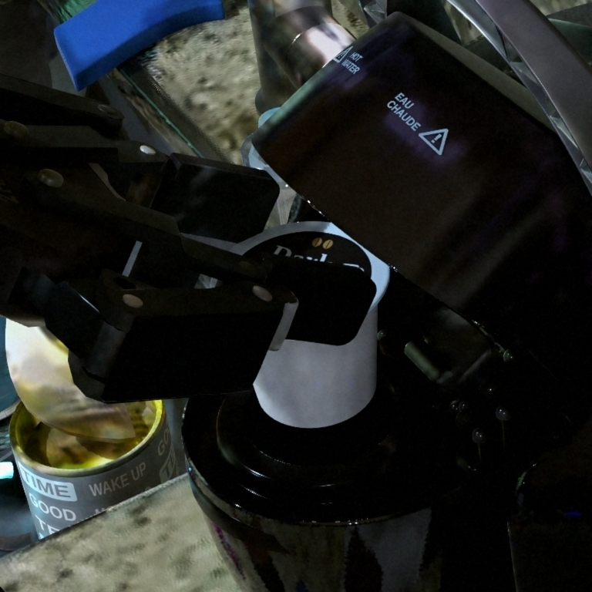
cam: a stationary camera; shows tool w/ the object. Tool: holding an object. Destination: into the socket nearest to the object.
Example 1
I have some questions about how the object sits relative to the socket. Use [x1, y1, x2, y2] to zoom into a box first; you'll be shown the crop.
[210, 240, 530, 560]
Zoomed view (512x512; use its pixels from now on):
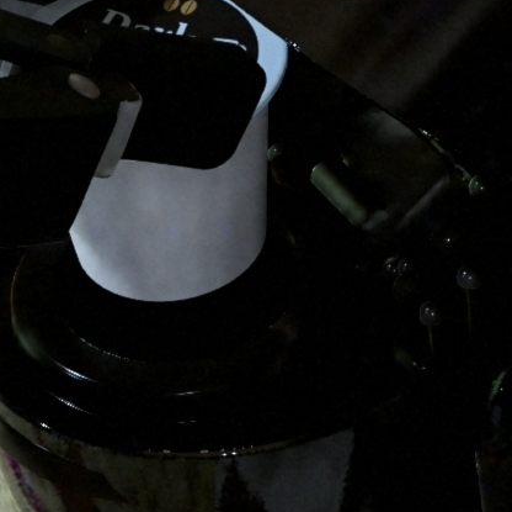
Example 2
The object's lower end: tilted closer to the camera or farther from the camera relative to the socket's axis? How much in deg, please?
0°
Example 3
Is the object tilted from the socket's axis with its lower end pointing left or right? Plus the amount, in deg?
0°
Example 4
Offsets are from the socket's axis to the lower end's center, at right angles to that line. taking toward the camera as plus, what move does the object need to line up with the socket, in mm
+3.9 mm
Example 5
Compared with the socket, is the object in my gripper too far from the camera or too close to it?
It's too far from the camera.
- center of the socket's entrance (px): [177, 274]
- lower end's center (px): [171, 234]
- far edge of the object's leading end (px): [161, 172]
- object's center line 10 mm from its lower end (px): [164, 195]
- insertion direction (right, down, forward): [0.12, 0.77, 0.63]
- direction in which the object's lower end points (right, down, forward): [0.12, 0.76, 0.64]
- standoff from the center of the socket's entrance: 6.5 mm
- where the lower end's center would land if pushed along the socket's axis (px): [175, 260]
